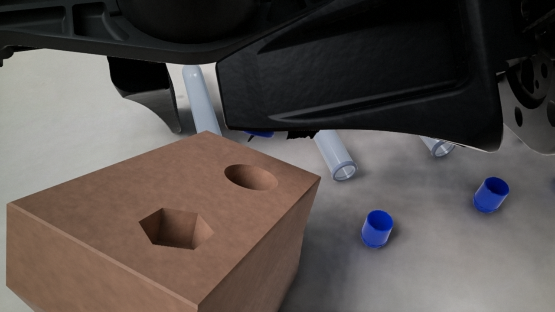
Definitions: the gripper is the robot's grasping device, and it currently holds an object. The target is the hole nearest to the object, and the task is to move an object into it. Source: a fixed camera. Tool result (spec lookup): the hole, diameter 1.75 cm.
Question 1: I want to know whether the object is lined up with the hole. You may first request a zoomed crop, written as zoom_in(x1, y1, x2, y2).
zoom_in(190, 90, 310, 210)
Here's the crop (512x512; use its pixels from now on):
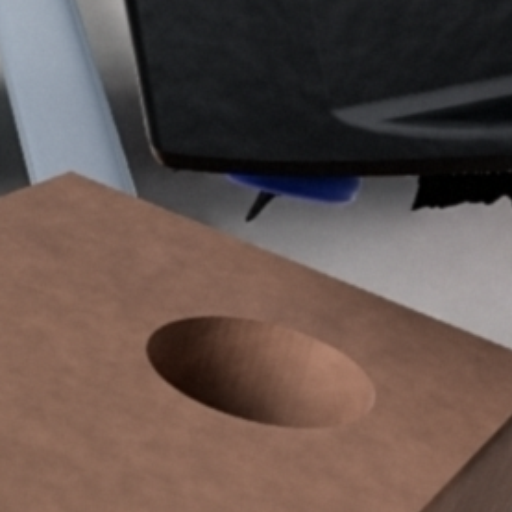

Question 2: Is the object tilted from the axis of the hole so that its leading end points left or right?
Right
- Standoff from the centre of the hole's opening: 11.7 mm
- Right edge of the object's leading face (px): (356, 206)
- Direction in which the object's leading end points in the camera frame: [-0.21, 0.97, 0.12]
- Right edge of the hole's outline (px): (375, 397)
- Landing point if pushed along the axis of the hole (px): (252, 328)

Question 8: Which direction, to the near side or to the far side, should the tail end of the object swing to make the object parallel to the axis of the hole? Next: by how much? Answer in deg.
14° to the near side

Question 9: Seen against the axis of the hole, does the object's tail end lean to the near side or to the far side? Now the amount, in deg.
14° to the far side

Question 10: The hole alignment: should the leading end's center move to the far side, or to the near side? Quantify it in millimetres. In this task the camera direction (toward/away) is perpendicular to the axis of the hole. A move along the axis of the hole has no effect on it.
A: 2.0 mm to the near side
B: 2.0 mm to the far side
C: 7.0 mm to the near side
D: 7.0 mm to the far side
C

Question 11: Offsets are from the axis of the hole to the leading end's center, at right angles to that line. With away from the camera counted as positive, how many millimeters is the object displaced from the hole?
7.0 mm
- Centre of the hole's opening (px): (261, 369)
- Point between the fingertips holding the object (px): (203, 16)
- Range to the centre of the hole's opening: 12.9 cm
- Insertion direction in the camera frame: [-0.25, 0.90, 0.36]
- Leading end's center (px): (287, 191)
